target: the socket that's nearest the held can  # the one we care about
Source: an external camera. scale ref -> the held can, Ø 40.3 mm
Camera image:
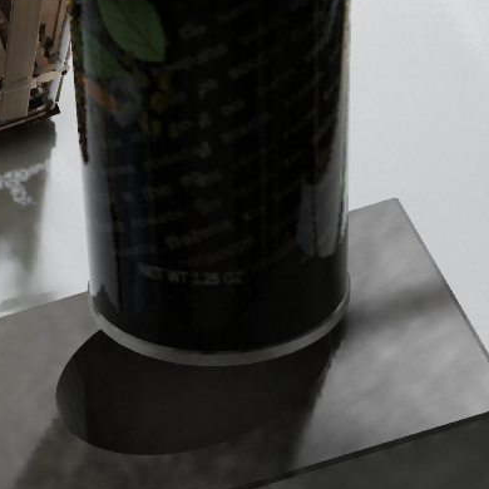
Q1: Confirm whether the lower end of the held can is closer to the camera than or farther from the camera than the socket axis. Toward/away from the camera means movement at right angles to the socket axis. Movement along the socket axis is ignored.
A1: farther
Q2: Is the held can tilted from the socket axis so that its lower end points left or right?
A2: left
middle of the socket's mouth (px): [191, 364]
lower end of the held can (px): [218, 294]
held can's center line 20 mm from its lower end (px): [215, 179]
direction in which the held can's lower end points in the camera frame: [0.05, 0.85, 0.52]
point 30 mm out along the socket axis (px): [140, 197]
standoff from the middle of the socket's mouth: 6.1 mm
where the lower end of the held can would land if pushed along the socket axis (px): [228, 326]
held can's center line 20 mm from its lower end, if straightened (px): [186, 184]
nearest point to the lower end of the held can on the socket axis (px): [181, 331]
